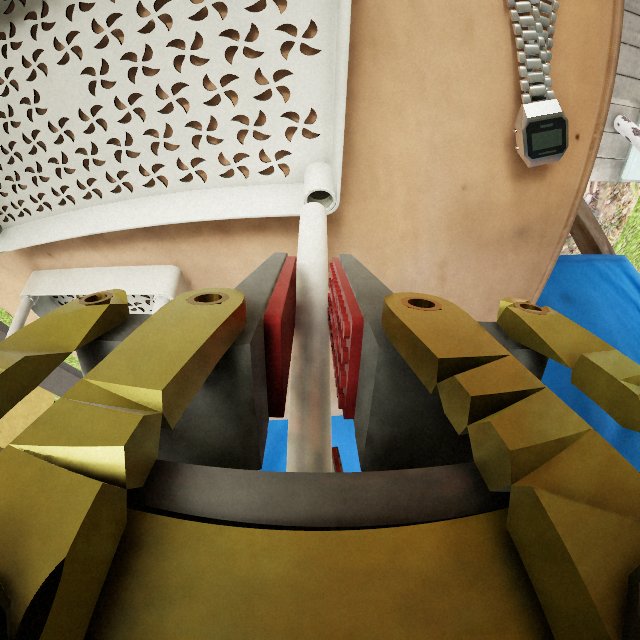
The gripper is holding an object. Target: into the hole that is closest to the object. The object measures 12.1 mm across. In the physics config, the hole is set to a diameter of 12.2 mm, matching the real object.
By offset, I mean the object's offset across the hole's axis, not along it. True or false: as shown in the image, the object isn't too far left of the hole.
False
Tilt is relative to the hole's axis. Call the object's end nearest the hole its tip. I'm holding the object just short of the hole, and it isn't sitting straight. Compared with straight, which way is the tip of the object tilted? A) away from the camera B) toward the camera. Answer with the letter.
A
